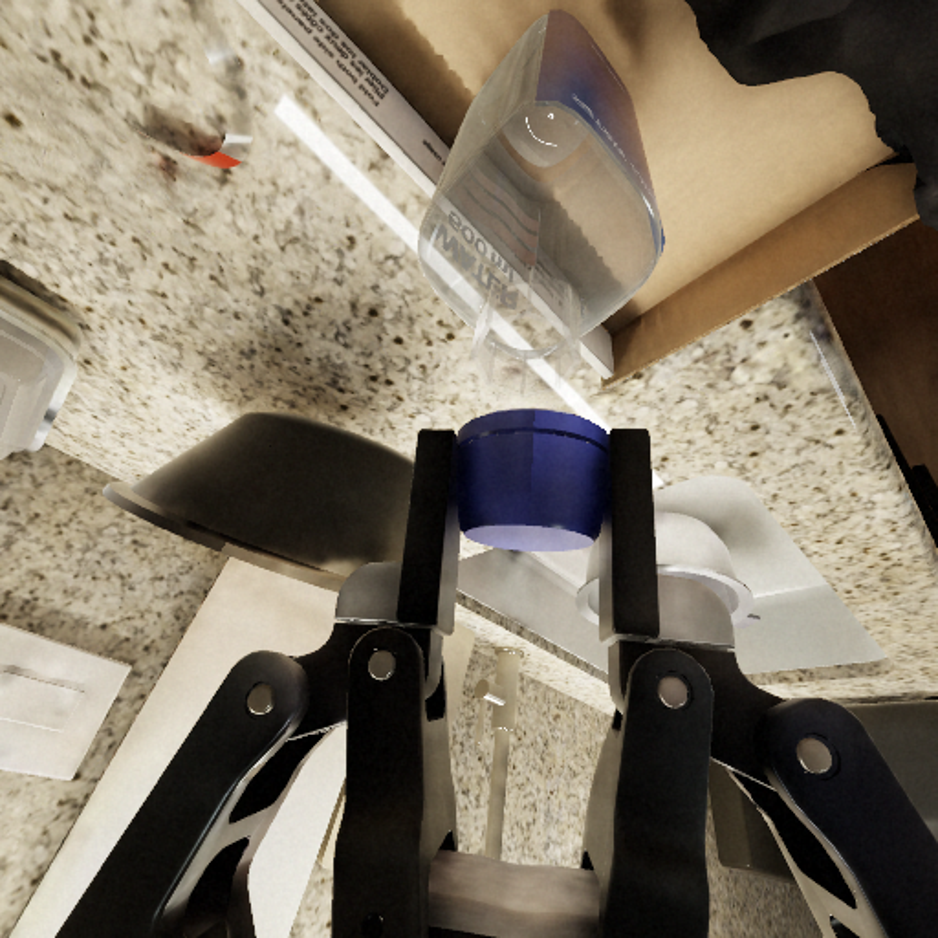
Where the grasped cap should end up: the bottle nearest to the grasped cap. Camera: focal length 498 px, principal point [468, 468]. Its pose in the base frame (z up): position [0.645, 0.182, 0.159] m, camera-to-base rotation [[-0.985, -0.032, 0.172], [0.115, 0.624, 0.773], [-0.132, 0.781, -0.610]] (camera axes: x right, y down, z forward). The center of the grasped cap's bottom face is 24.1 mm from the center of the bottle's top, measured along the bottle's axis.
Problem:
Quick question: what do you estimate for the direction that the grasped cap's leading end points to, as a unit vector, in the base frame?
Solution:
[0.00, -0.33, -0.94]
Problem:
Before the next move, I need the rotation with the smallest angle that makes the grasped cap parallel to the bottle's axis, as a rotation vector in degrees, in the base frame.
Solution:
[19, 0, 0]
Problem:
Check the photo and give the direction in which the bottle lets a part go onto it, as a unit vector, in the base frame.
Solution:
[0.00, 0.00, -1.00]
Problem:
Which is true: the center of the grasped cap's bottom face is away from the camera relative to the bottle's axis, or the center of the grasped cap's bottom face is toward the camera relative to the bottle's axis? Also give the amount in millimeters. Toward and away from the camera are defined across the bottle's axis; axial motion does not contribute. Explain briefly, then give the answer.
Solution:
Leading end at [531, 438], bottle at [524, 358]
Gap along the axis ≈ 24.1 mm
Pushed straight on, it lands at [537, 363]
Its miss has a component of 3.9 px away from the camera
Scale that way ≈ 3.32 px/mm
Offset = 3.9 / 3.32 = 1.2 mm
=> 1.2 mm away
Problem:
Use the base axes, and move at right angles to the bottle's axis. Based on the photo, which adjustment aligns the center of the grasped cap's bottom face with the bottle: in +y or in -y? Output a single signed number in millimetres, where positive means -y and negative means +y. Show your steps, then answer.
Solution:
Move right ≈ -3.1 mm, along [-1.00, 0.09, 0.00]
Move away from the camera ≈ -1.2 mm, along [0.09, 1.00, 0.00]
y: -3.1 × 0.09 + -1.2 × 1.0 = -1.5 mm
=> 1.5
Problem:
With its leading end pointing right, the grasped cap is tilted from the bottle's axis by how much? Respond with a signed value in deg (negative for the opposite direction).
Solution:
-2
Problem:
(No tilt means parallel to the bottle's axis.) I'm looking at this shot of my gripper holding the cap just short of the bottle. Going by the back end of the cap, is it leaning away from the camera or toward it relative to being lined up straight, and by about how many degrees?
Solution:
Away from the camera, 19°
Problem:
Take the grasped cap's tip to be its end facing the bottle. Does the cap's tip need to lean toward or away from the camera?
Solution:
It needs to lean away from the camera.
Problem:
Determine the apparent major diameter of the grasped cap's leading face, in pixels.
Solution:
153
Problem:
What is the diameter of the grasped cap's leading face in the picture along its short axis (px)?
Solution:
59
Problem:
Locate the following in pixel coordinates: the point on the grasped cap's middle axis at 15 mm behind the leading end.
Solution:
[528, 507]
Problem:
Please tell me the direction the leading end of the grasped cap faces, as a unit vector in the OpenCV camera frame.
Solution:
[0.09, -0.94, 0.32]
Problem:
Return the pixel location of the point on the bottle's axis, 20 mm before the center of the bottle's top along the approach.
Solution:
[518, 419]
